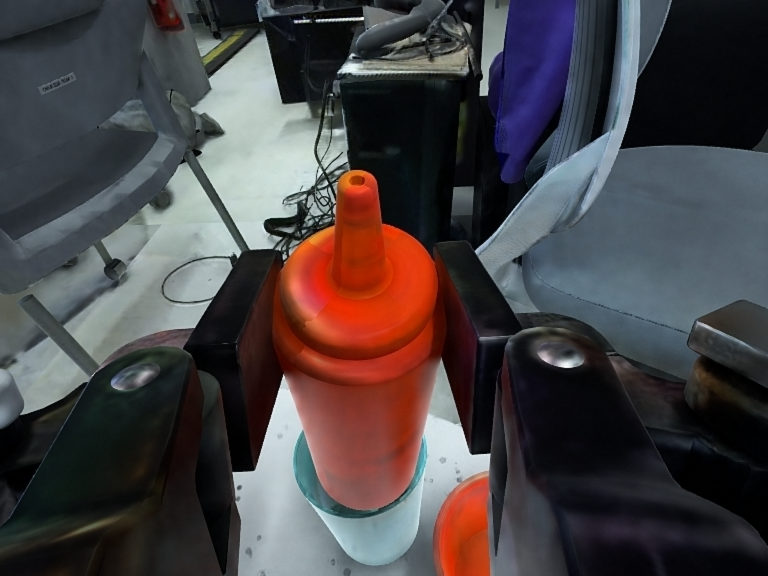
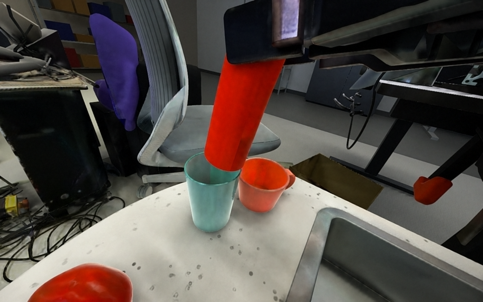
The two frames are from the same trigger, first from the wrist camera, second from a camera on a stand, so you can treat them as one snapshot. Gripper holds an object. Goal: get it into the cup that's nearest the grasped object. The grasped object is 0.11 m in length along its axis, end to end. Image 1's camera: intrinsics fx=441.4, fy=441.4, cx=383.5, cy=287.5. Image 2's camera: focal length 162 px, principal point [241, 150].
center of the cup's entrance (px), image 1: [359, 449]
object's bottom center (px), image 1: [366, 454]
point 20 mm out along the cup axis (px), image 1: [352, 419]
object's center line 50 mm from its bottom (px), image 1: [368, 398]
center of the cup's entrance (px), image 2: [214, 165]
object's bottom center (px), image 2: [224, 157]
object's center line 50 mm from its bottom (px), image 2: [248, 99]
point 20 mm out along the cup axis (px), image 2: [214, 145]
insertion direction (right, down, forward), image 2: [-0.12, 0.85, 0.52]
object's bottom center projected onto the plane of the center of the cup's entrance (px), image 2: [223, 167]
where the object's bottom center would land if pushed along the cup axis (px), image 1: [369, 469]
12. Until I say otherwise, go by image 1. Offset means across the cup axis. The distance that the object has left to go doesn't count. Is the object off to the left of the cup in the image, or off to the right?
It's off to the right.
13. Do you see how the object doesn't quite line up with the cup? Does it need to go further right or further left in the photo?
It needs to go further left.
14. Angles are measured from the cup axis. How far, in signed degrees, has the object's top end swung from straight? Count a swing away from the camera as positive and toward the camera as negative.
-14.3°
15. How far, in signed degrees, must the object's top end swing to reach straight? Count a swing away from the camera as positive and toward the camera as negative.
+14.3°
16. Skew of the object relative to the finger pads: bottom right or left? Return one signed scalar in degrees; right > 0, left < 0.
-2.9
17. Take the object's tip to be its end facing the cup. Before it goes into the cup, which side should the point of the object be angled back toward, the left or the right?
It should be angled back toward the right.
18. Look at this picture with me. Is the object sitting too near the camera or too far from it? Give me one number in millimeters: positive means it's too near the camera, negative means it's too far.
+8.1 mm
